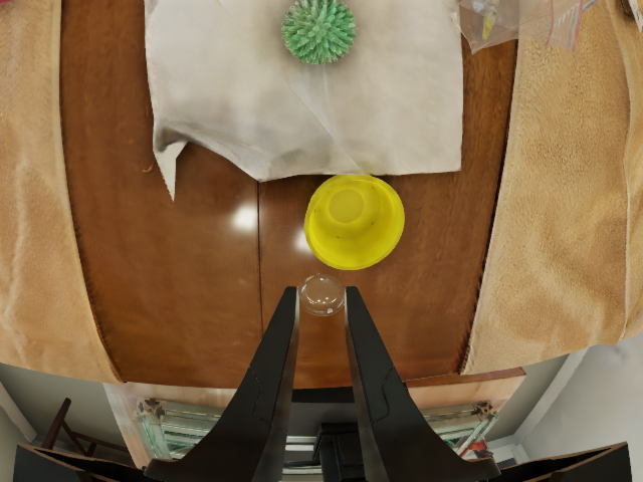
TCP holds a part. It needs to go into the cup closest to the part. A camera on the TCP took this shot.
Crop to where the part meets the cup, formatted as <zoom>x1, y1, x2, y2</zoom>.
<zoom>210, 60, 510, 360</zoom>
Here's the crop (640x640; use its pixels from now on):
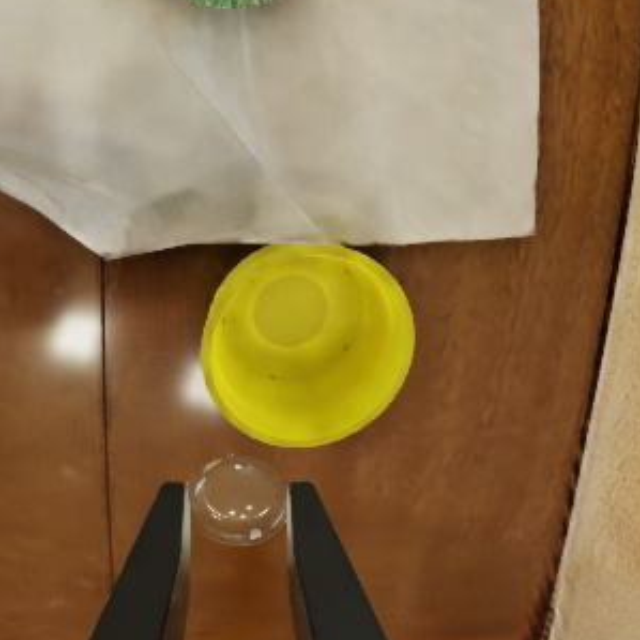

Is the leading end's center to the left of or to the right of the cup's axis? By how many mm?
25.2 mm left

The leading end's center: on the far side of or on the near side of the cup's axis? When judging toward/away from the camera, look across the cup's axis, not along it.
Near side

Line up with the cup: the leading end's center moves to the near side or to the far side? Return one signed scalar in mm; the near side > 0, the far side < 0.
-10.7
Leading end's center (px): (237, 492)
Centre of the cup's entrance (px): (311, 353)
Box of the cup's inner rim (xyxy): [211, 256, 407, 440]
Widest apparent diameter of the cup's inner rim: 201 px
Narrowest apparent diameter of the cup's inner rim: 178 px
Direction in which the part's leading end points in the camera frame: [-0.05, -0.43, 0.90]
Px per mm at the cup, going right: 3.7
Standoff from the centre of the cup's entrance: 66.4 mm
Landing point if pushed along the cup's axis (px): (210, 350)
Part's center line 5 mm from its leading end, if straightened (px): (240, 508)
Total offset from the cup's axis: 27.4 mm
